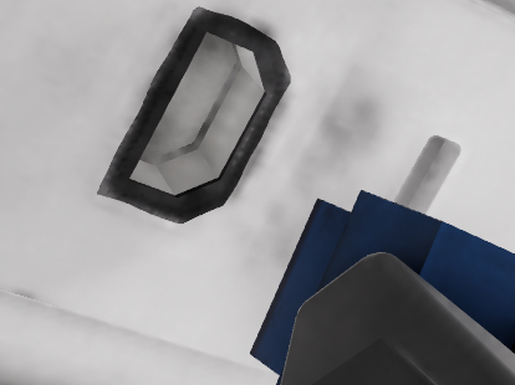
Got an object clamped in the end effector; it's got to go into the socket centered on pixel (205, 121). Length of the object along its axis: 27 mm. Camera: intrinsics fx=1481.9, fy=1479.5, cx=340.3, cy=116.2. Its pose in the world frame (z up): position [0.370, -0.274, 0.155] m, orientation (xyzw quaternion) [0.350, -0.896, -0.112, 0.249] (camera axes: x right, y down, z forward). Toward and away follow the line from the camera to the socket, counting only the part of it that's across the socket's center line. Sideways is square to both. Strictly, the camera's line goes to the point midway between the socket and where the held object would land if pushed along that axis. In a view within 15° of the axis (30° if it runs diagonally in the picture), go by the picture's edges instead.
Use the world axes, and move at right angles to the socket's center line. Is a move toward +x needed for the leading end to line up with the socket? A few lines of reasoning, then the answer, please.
Move to the right ≈ 1.3 mm, along [-0.20, -0.98, 0.00]
Move further from the camera ≈ -11.0 mm, along [-0.98, 0.20, 0.00]
x: 1.3 × -0.2 + -11.0 × -0.98 = 10.5 mm
=> Yes
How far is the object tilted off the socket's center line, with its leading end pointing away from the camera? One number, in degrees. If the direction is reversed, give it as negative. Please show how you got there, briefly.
Leading end at (316, 289)
10 mm back along its center line: (361, 314)
If it were straight, that would be at (354, 340)
The difference has a component of 14.7 px nearer to the camera
At about 8.55 px/mm, that's 14.7 / 8.55 = 1.7 mm
Its tail end leans asin(1.7 / 10) = 10° that way, so its leading end points further from the camera
=> 10
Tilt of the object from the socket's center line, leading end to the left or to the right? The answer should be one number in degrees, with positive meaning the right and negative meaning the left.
-11
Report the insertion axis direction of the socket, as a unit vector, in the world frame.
[0.00, 0.00, -1.00]
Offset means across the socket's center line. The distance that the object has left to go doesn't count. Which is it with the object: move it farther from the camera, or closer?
Move it closer to the camera, 11.0 mm.
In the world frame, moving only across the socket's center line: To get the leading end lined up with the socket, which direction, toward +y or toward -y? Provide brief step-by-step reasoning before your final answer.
Move to the right ≈ 1.3 mm, along [-0.20, -0.98, 0.00]
Move further from the camera ≈ -11.0 mm, along [-0.98, 0.20, 0.00]
y: 1.3 × -0.98 + -11.0 × 0.2 = -3.5 mm
=> -y
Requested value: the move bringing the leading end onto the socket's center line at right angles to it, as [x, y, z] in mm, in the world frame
[10.6, -3.4, 0.0]
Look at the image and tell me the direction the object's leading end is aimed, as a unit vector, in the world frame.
[-0.13, 0.22, -0.97]
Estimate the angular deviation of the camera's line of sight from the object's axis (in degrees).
28°
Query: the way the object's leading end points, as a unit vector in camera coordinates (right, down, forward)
[-0.42, -0.13, 0.90]
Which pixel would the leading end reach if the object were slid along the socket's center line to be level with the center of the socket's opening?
(249, 198)
